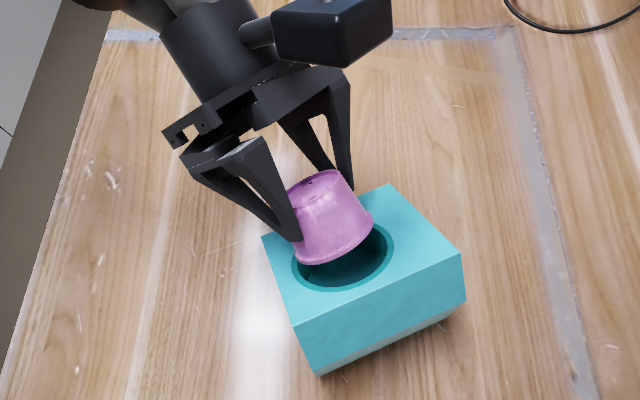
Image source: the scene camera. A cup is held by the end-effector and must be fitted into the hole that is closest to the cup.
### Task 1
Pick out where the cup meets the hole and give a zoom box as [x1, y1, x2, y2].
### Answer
[220, 130, 420, 330]
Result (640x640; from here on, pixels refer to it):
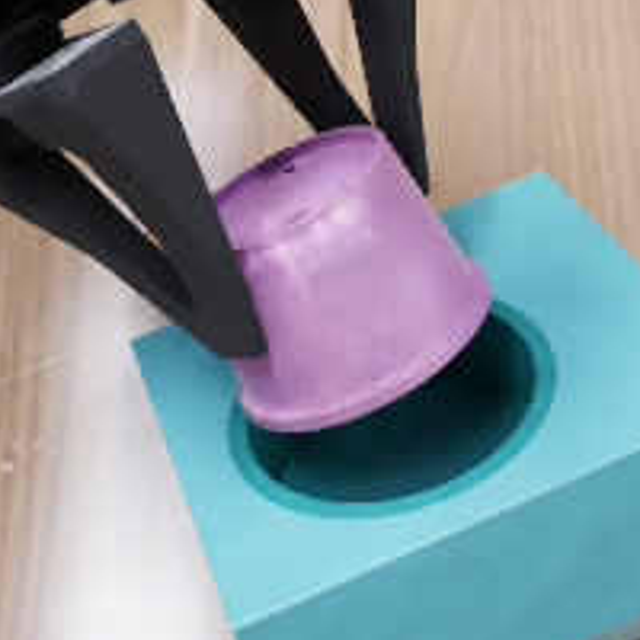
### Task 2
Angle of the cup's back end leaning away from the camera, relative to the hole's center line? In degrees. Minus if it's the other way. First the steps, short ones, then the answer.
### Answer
If it were straight, the cup would be seen about 53° from end-on
It's seen about 65° from end-on
Its back end leans 65 - 53 = 12° farther from the camera, so its leading end points closer to the camera
Answer: 12
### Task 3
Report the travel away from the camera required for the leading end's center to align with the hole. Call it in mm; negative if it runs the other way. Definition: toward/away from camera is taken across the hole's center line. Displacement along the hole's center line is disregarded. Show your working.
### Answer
Leading end at [365, 343], hole at [388, 393]
Gap along the axis ≈ 10.5 mm
Pushed straight in, it lands at [377, 379]
Its miss has a component of 17.3 px farther from the camera
Scale that way ≈ 2.85 px/mm
Offset = 17.3 / 2.85 = 6.1 mm
Answer: -6.1
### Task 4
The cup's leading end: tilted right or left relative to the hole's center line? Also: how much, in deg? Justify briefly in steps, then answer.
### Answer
Leading end at [365, 343]
30 mm back along its center line: [302, 231]
If it were straight, that would be at [330, 233]
The difference has a component of 26.2 px left
At about 4.76 px/mm, that's 26.2 / 4.76 = 5.5 mm
Its back end leans asin(5.5 / 30) = 11° that way, so its leading end points right
Answer: 11° right
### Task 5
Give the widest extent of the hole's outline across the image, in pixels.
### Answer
298
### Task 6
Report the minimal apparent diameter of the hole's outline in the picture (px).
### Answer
189
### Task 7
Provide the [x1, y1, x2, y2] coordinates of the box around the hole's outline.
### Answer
[246, 300, 535, 503]
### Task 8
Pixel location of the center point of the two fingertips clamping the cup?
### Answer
[331, 275]
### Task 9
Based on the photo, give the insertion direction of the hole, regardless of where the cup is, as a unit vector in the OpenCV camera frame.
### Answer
[0.26, 0.81, 0.53]
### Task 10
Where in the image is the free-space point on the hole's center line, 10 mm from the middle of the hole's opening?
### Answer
[377, 359]
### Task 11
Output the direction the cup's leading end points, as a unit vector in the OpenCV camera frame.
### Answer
[0.46, 0.82, 0.34]
